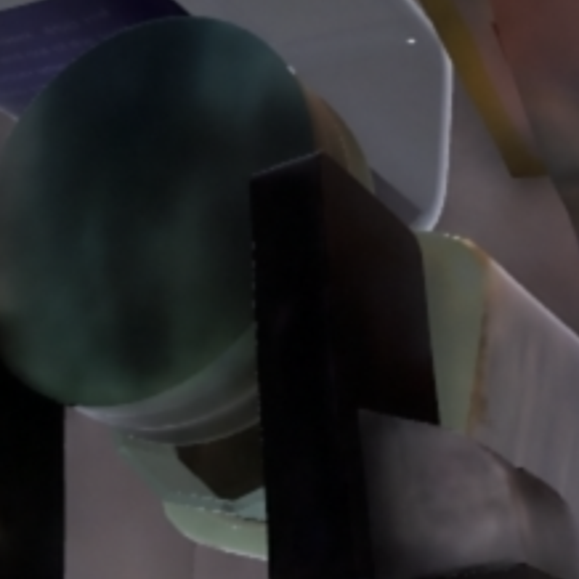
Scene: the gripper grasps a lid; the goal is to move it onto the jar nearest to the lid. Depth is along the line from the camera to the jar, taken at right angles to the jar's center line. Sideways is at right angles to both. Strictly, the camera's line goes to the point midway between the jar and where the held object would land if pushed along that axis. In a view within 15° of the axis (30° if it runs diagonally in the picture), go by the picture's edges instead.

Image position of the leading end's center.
(201, 254)
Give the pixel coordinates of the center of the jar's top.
(225, 352)
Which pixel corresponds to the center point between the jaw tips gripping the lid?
(145, 266)
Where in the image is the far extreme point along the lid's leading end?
(73, 197)
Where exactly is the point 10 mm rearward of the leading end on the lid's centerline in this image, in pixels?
(154, 222)
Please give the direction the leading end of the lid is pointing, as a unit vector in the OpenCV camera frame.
[0.49, 0.30, 0.82]
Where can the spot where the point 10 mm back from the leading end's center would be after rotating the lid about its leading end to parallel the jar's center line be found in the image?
(151, 227)
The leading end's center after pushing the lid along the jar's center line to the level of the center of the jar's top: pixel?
(247, 278)
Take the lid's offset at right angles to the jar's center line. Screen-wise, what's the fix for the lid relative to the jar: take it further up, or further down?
Take it further down on the screen.
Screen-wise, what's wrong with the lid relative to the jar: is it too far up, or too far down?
It's too far up on the screen.
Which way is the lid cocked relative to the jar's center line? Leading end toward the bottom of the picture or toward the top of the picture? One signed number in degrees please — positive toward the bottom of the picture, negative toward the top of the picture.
3
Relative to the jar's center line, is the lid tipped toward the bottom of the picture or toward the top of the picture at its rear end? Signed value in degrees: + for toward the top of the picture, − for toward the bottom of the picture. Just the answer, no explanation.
3
